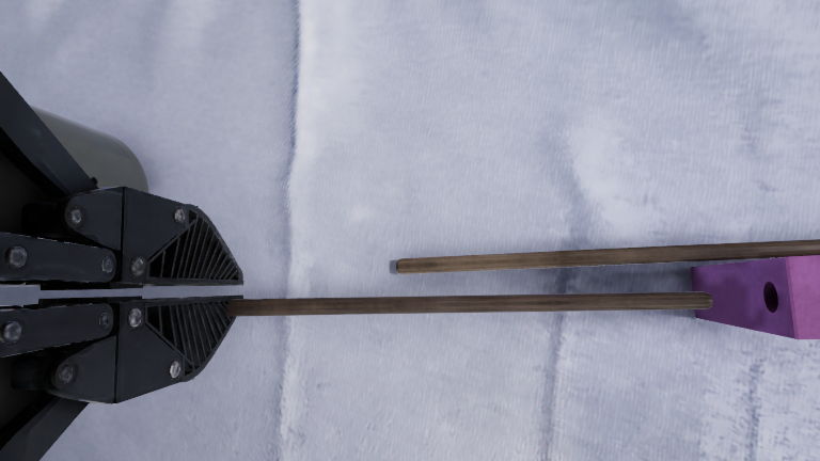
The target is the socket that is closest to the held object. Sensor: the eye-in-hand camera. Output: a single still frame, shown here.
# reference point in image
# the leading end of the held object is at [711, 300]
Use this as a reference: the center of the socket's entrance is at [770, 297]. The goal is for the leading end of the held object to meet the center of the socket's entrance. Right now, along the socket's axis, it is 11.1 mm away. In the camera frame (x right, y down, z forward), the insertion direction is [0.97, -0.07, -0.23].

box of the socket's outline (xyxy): [763, 281, 778, 312]
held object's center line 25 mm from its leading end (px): [608, 301]
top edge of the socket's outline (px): [768, 281]
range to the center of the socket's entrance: 15.2 cm
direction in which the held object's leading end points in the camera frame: [0.94, -0.06, -0.34]
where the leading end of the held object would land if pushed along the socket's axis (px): [759, 298]
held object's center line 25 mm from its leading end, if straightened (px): [608, 303]
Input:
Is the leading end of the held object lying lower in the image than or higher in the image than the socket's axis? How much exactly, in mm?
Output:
0.3 mm lower
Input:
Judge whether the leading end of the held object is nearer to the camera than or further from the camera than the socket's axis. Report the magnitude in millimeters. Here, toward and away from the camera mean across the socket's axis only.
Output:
6.4 mm further
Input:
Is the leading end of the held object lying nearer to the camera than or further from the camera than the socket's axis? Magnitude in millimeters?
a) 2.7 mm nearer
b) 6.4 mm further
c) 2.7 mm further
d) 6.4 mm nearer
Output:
b
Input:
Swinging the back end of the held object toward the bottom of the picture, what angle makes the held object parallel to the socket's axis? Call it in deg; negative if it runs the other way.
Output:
+1.1
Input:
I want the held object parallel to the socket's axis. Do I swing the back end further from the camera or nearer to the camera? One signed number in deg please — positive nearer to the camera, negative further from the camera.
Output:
+6.2
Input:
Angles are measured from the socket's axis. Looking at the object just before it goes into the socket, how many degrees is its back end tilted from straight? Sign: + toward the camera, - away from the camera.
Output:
-6.2°
